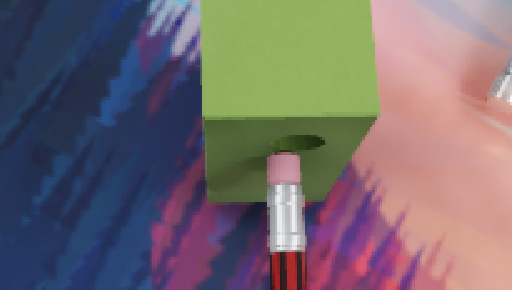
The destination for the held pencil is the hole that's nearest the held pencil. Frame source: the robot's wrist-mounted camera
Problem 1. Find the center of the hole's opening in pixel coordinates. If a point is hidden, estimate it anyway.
x=298, y=143
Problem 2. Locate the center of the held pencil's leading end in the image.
x=283, y=155
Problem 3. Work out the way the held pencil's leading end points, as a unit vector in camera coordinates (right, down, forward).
[-0.04, -0.98, 0.20]
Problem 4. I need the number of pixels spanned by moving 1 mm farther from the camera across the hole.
1.4
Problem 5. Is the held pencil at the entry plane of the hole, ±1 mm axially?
Yes
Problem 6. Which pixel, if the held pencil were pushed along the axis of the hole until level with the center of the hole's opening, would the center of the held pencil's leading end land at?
x=283, y=152
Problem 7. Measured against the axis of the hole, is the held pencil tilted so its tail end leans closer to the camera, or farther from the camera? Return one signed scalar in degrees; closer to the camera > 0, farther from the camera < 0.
-3
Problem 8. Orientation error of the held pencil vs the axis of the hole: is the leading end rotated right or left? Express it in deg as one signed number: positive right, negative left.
0
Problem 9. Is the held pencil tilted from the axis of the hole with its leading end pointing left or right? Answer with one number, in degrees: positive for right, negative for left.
0
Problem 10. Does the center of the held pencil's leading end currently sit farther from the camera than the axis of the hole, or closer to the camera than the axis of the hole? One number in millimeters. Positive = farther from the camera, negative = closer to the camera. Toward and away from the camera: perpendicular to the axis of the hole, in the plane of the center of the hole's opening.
6.1
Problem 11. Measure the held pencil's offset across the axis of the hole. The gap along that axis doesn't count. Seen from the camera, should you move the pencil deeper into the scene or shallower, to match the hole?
Shallower
